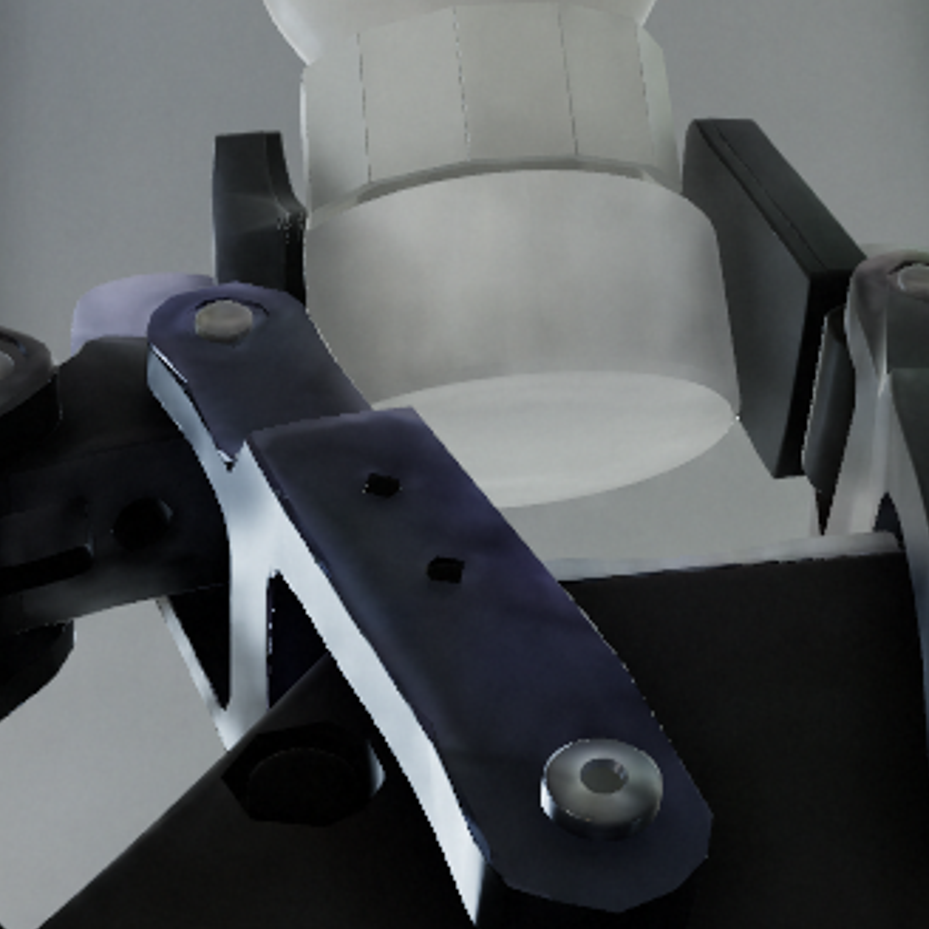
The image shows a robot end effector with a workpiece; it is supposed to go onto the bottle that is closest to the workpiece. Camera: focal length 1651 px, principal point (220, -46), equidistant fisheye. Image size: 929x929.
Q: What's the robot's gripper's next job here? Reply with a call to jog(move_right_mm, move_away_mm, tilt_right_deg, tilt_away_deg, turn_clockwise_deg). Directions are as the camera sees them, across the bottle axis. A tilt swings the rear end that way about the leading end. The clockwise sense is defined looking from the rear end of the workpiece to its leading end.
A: jog(0.4, 0.6, -1, 10, 0)
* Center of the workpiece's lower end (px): (495, 271)
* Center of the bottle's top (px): (493, 217)
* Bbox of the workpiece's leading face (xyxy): [272, 168, 715, 352]
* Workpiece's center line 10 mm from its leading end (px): (504, 365)
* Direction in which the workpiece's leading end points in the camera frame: [-0.02, -0.82, 0.57]
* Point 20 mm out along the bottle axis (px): (511, 413)
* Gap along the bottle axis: 0.57 cm
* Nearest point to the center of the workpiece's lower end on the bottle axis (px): (499, 272)
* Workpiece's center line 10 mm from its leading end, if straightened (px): (503, 370)
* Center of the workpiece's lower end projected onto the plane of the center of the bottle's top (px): (490, 216)
